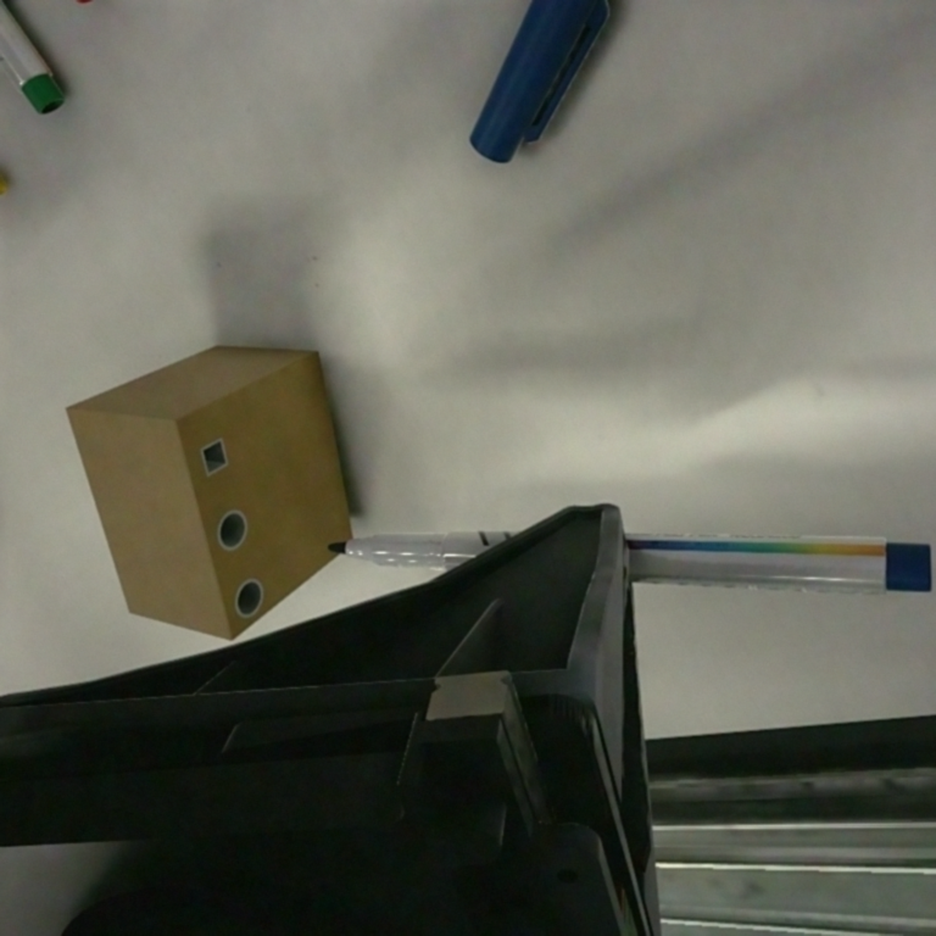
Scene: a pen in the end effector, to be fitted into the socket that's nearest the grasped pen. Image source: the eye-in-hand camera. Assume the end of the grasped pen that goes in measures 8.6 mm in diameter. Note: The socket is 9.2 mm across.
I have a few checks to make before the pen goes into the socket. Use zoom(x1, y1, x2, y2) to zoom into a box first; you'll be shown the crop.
zoom(190, 400, 440, 650)
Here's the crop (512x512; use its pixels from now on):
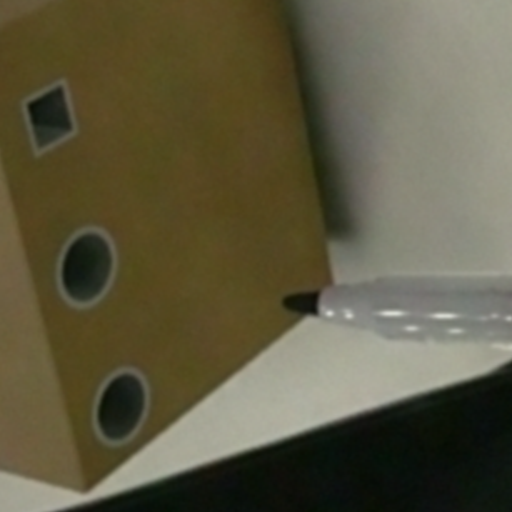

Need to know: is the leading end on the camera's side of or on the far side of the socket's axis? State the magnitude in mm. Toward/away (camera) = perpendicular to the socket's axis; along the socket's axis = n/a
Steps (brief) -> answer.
Leading end at (282, 302), socket at (87, 267)
Gap along the axis ≈ 30.8 mm
Pushed straight in, it lands at (98, 267)
Its miss has a component of 11.2 px away from the camera
Scale that way ≈ 5.28 px/mm
Offset = 11.2 / 5.28 = 2.1 mm
Final answer: far side, 2.1 mm

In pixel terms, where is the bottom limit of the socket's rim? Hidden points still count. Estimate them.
(79, 302)

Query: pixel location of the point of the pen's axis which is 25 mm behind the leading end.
(453, 308)

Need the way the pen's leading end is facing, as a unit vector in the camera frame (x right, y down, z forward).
[-0.88, 0.02, 0.47]
